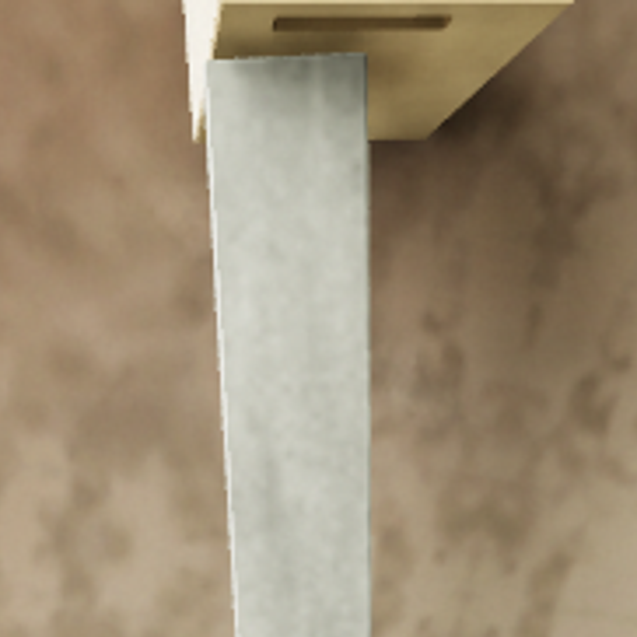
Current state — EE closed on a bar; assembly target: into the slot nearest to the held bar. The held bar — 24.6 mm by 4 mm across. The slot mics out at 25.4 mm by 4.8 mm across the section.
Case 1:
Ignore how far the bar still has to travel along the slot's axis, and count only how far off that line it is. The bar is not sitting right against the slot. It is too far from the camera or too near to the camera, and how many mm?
Too far from the camera, by 7 mm.
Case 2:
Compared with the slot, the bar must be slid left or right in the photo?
Right
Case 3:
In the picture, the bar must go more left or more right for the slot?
More right
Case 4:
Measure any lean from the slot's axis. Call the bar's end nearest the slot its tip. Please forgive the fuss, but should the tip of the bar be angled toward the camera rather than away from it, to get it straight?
Yes
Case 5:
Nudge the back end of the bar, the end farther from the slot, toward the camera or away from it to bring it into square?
Away from it
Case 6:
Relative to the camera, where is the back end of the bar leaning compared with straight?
Toward the camera
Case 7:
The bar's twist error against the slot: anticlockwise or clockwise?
The twist error is anticlockwise.
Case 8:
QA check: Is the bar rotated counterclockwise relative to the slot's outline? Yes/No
Yes
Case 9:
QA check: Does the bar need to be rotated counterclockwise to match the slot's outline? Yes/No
No
